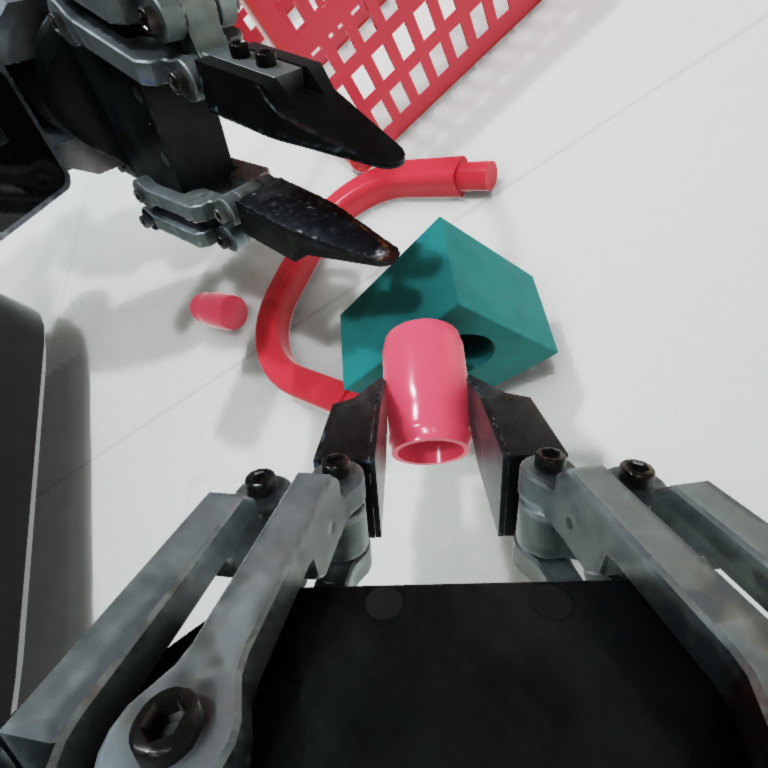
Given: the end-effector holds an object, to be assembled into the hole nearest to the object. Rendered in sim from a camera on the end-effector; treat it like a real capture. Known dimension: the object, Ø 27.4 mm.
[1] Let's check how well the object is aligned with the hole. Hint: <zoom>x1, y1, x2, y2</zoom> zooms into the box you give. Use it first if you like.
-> <zoom>270, 210, 580, 520</zoom>
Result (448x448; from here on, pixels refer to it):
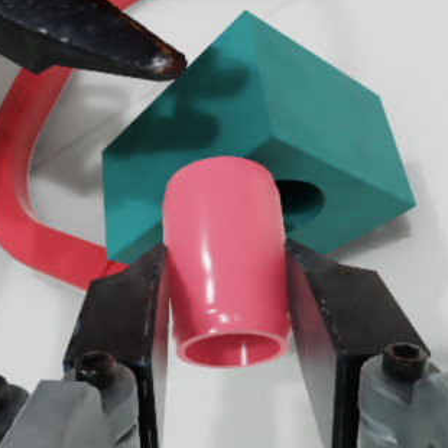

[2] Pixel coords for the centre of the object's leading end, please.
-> (219, 185)

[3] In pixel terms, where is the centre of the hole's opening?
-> (271, 210)

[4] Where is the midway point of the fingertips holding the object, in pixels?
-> (223, 251)

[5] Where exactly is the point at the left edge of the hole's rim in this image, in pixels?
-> (218, 220)

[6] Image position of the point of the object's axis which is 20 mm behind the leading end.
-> (224, 257)

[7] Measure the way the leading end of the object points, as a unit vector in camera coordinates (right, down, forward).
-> [-0.02, -0.87, 0.48]

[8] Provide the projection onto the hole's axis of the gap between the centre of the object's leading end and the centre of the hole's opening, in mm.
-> 2

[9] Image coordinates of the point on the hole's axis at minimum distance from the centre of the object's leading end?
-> (272, 216)

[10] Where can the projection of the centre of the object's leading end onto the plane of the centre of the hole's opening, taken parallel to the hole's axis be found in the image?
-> (218, 179)

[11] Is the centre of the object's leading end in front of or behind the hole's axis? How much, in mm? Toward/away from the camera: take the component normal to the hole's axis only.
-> 19 mm in front

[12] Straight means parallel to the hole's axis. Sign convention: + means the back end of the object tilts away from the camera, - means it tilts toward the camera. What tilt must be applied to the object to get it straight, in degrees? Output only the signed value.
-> +1.5
